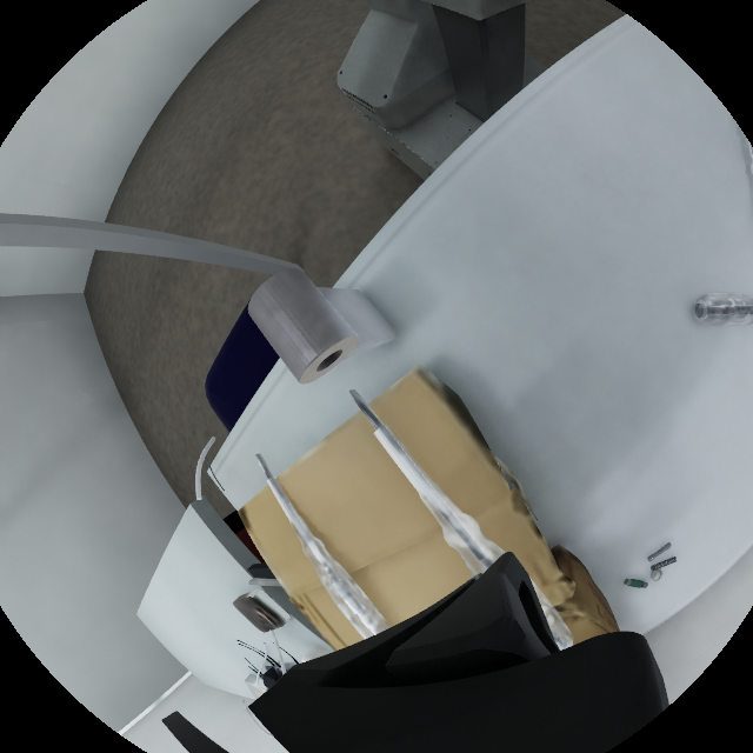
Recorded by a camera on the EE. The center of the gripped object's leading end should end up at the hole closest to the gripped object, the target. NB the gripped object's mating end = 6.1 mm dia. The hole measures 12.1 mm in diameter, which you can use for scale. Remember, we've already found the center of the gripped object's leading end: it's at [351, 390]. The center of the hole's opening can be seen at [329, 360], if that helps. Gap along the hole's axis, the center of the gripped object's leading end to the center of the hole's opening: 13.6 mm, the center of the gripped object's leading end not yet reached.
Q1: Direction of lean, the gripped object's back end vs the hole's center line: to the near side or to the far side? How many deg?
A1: 7° to the near side
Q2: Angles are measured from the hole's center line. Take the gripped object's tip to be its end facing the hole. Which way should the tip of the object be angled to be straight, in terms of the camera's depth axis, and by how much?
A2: Toward the camera, 7°
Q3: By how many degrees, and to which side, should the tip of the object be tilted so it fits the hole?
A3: 2° to the left
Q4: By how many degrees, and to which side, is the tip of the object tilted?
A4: 2° to the right
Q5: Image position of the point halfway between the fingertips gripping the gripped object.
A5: [501, 575]
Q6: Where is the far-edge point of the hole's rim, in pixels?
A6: [332, 363]
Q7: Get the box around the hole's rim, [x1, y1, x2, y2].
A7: [316, 349, 342, 371]
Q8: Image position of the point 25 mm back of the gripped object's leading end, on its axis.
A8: [394, 446]
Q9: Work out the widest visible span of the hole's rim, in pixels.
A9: 33
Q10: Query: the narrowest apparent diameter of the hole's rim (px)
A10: 8
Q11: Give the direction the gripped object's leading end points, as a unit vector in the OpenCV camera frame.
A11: [-0.60, -0.77, 0.23]
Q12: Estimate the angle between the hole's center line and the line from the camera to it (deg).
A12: 76
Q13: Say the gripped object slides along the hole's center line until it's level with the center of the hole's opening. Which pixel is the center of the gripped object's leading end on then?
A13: [328, 361]
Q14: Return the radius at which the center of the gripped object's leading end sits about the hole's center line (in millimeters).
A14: 0.5
